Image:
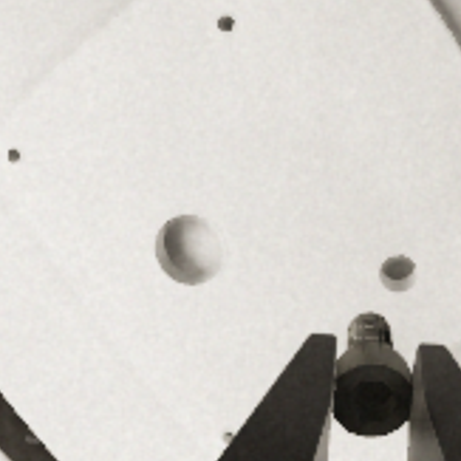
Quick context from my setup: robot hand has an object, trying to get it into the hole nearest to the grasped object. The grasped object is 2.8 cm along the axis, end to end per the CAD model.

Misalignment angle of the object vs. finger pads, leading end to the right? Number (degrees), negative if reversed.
0.0
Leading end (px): (369, 331)
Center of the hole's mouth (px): (399, 274)
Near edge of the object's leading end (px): (367, 310)
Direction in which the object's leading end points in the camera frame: [-0.06, -0.30, 0.95]
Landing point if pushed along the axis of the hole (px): (369, 276)
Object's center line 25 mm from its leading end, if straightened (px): (368, 394)
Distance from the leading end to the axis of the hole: 6.9 mm
